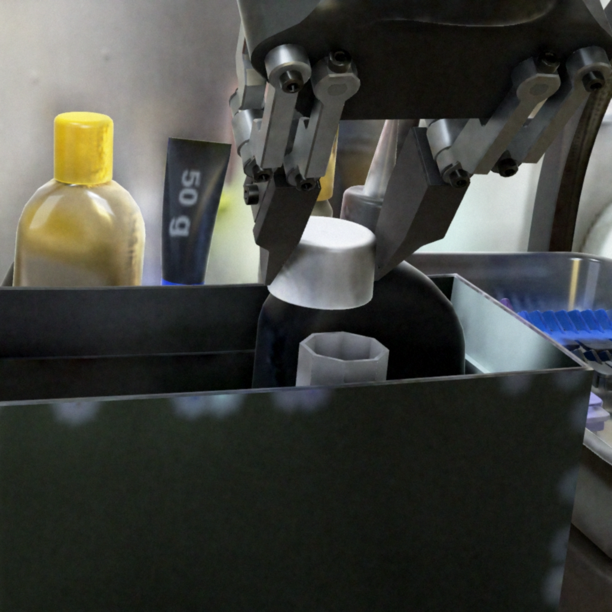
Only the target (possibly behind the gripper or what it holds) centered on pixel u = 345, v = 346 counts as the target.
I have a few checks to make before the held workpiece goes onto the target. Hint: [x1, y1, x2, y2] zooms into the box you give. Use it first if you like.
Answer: [210, 150, 470, 410]
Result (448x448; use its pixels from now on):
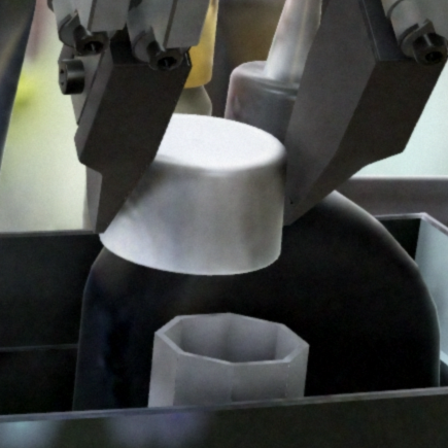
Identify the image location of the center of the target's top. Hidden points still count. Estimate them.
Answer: x=233, y=338
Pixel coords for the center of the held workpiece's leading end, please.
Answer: x=190, y=243
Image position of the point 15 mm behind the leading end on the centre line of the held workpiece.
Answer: x=197, y=162
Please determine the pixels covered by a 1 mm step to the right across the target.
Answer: 5.6
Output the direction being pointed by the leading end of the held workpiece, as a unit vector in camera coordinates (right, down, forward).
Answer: [-0.08, 0.93, 0.35]
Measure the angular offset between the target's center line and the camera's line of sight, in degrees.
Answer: 70°
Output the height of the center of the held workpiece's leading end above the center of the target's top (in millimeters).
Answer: 17.1 mm
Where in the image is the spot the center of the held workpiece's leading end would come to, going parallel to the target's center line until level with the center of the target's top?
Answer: x=181, y=334
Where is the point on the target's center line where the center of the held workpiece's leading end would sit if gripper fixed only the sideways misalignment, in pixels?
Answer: x=242, y=247
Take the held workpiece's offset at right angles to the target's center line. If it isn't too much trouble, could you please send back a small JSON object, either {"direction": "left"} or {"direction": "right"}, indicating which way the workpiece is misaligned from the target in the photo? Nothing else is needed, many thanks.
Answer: {"direction": "left"}
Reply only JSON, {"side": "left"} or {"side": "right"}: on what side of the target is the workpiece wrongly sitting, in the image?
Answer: {"side": "left"}
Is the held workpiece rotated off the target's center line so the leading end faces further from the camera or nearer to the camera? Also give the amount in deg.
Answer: further, 2°
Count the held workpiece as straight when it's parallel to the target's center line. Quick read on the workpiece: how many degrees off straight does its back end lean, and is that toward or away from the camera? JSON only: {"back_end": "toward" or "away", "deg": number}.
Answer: {"back_end": "toward", "deg": 2}
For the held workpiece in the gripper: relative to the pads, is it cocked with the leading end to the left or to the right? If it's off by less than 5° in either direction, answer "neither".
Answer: neither
